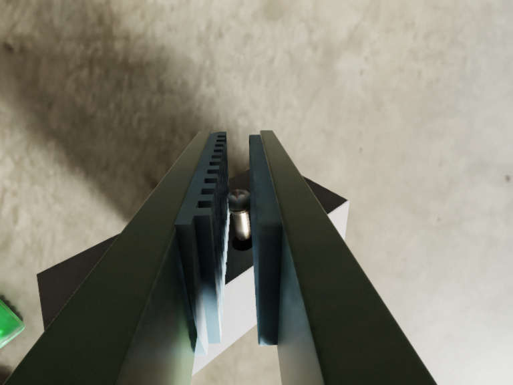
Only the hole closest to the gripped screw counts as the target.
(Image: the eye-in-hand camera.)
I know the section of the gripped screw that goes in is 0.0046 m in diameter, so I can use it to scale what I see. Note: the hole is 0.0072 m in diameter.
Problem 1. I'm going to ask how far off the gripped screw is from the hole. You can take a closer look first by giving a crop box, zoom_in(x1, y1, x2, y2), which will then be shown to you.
zoom_in(190, 170, 290, 270)
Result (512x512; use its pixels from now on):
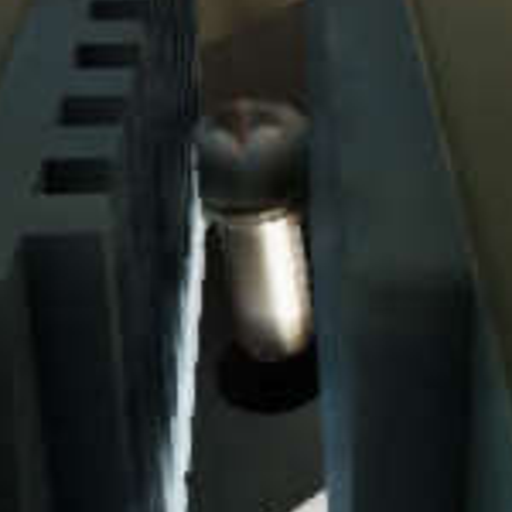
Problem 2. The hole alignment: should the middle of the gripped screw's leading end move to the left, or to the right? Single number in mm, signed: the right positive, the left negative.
-0.5
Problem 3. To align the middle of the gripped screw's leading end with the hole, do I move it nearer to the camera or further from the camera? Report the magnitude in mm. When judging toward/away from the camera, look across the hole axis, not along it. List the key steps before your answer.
Leading end at (276, 336), hole at (273, 368)
Gap along the axis ≈ 0.6 mm
Pushed straight in, it lands at (278, 343)
Its miss has a component of 23.7 px further from the camera
Scale that way ≈ 11.99 px/mm
Offset = 23.7 / 11.99 = 2.0 mm
Answer: nearer, 2.0 mm
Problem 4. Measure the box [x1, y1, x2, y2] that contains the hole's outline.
[213, 325, 334, 415]
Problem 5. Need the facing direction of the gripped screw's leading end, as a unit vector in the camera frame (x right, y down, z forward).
[0.09, 0.80, 0.59]
